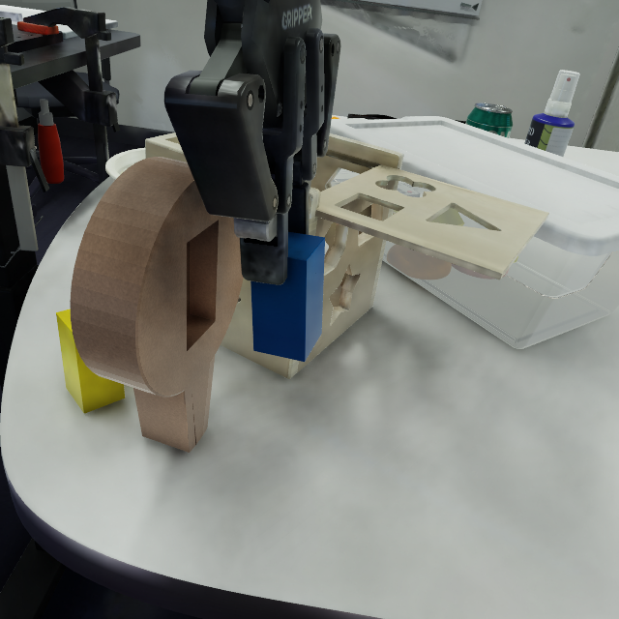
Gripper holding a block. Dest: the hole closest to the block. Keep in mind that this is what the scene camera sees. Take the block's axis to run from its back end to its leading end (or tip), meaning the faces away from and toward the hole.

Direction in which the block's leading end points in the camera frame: [-0.95, -0.18, 0.27]
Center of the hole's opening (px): (202, 286)
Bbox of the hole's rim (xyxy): [186, 219, 218, 351]
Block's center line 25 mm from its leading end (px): (307, 299)
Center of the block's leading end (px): (262, 290)
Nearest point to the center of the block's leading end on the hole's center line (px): (252, 300)
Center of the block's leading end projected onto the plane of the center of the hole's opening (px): (213, 277)
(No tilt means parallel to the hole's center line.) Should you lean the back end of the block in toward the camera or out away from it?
away
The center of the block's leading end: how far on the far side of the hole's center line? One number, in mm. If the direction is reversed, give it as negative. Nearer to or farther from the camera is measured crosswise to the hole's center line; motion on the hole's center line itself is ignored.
12
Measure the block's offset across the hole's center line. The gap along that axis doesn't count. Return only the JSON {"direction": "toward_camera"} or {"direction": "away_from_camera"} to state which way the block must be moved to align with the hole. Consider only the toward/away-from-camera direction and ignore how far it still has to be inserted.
{"direction": "toward_camera"}
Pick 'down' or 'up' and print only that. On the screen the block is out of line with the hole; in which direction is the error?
up
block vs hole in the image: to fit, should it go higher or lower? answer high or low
low
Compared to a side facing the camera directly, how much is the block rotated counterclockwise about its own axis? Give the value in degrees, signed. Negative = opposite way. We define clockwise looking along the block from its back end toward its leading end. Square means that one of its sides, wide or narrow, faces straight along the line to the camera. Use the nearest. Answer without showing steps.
31
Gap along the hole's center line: 28 mm
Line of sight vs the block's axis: 69 degrees
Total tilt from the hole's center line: 6 degrees
